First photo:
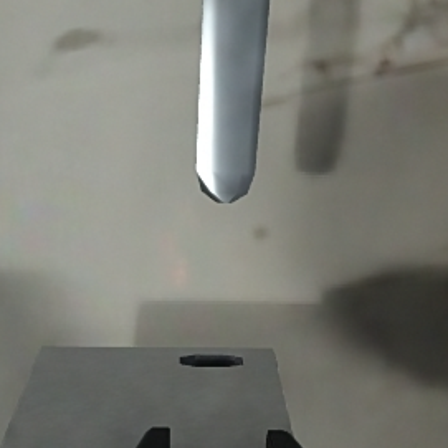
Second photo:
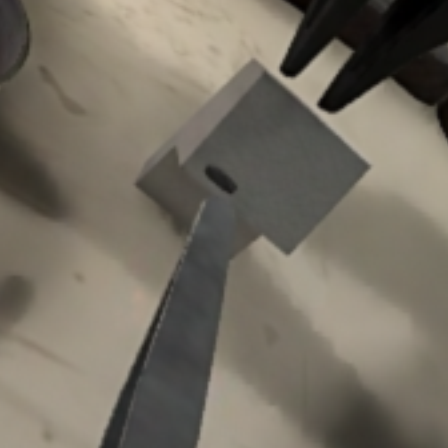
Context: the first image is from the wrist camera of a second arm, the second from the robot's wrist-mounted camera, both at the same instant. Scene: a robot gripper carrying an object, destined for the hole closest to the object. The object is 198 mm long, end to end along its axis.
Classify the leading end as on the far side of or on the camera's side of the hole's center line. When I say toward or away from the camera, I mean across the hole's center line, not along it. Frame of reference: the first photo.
Far side

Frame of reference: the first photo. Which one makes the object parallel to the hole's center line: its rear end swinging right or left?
Left

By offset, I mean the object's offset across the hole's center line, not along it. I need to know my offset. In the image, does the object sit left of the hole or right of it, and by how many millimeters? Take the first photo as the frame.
Right of it, 2.2 mm

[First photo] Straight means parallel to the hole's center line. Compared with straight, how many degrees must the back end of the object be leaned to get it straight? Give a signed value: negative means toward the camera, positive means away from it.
-13°
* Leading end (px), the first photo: (223, 202)
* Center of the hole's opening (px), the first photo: (211, 360)
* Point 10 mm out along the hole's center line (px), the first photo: (211, 314)
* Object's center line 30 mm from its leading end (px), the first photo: (233, 46)
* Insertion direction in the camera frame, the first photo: [0.01, 0.98, 0.22]
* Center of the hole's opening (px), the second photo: (220, 179)
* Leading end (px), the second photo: (221, 205)
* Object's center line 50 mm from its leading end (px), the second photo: (197, 287)
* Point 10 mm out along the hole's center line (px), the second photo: (223, 187)
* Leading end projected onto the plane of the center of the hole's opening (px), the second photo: (213, 177)
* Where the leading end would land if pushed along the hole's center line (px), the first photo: (222, 357)

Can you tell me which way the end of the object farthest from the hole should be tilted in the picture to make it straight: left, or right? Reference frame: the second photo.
Right
